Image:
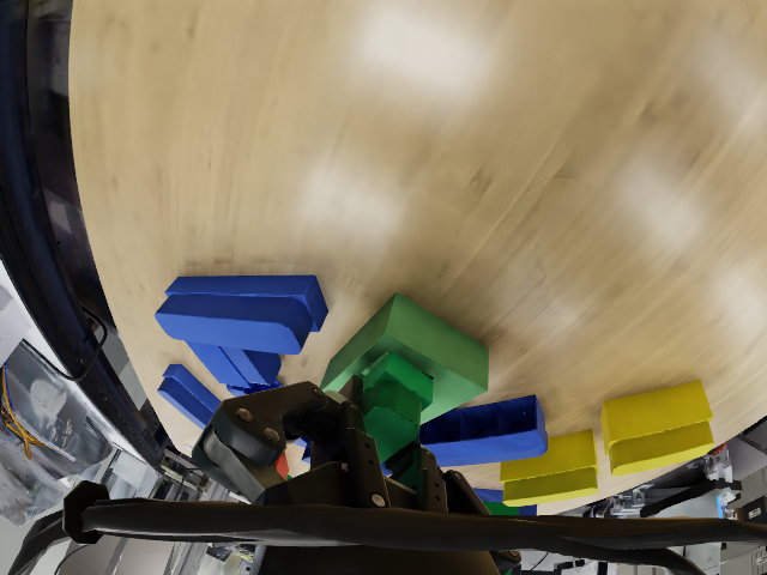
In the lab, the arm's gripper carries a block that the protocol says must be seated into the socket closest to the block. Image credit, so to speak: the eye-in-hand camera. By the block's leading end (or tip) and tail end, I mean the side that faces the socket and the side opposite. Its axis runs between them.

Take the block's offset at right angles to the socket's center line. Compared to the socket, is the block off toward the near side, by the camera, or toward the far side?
Toward the near side, 6.5 mm.

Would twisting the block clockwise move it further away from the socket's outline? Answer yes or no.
Yes

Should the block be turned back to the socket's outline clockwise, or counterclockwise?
counterclockwise

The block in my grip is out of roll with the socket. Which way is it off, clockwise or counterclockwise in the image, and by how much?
Clockwise, by 2°.

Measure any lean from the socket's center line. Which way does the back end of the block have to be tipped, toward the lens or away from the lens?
Away from the lens

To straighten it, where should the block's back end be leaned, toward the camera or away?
It should be leaned away from the camera.
